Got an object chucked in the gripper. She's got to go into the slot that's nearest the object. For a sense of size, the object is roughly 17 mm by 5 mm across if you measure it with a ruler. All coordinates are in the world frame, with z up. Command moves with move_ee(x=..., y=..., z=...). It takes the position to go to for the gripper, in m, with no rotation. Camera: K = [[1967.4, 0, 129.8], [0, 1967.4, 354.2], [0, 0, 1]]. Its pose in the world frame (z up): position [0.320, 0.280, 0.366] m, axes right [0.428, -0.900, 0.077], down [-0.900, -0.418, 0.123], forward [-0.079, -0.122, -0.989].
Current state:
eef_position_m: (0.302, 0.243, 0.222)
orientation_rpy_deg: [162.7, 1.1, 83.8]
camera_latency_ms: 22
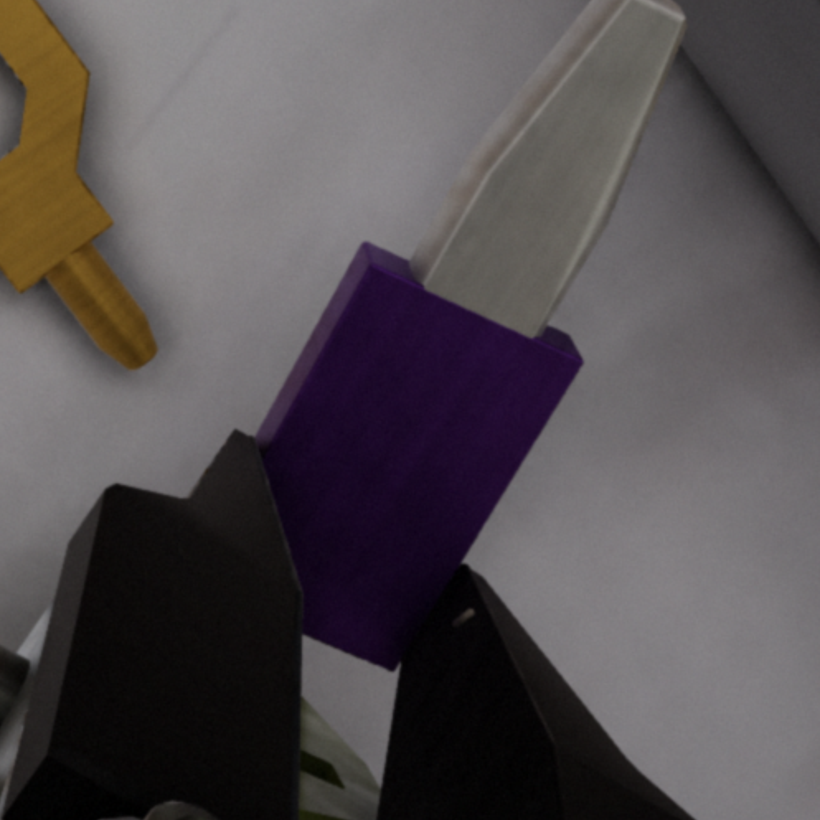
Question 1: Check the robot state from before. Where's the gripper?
(0.302, 0.243, 0.222)
